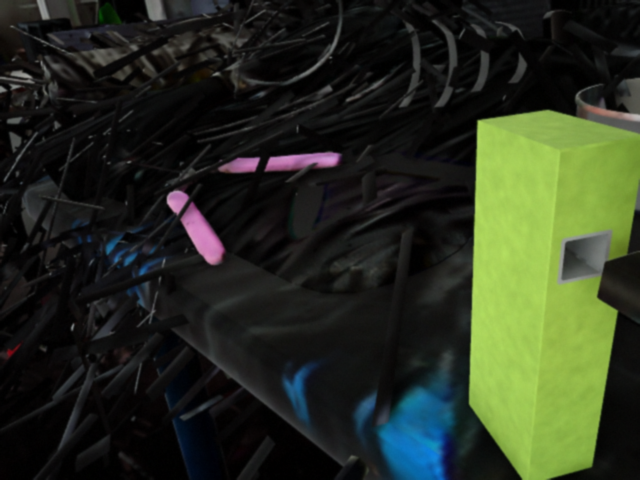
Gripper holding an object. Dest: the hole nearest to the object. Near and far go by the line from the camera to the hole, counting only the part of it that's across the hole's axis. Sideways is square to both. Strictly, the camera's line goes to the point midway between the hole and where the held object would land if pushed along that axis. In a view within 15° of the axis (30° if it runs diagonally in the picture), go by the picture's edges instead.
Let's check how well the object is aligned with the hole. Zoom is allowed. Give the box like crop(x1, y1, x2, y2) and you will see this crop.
crop(490, 170, 640, 320)
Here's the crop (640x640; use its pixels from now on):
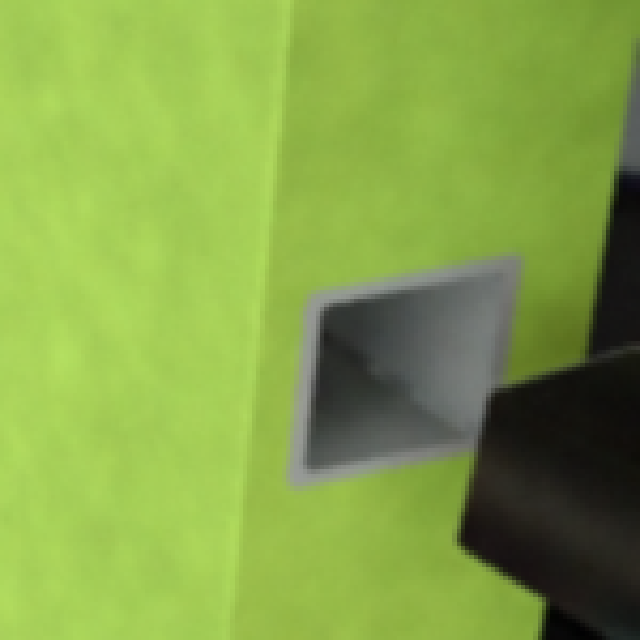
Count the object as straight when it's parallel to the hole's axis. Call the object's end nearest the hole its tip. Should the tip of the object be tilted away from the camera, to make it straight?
Yes
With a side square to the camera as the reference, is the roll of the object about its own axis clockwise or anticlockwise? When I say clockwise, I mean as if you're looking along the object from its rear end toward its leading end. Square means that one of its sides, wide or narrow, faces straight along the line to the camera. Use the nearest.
anticlockwise
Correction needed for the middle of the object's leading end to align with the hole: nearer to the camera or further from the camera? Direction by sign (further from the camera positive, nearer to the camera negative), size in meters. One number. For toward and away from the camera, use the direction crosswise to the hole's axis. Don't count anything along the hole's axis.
0.0035
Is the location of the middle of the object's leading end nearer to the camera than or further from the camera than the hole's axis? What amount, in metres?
nearer, 0.0035 m
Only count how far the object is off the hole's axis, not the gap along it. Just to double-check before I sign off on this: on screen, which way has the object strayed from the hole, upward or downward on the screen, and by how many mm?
Upward, 0.6 mm
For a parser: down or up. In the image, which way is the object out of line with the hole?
up
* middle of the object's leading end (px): (542, 445)
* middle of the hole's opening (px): (403, 372)
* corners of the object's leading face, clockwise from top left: (483, 387), (638, 340), (598, 499), (448, 548)
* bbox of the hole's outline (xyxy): [303, 270, 505, 473]
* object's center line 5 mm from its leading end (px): (625, 489)
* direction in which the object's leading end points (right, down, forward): [-0.38, -0.40, 0.83]
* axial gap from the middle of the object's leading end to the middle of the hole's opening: 0.0139 m
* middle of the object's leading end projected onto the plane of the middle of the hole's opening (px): (372, 341)
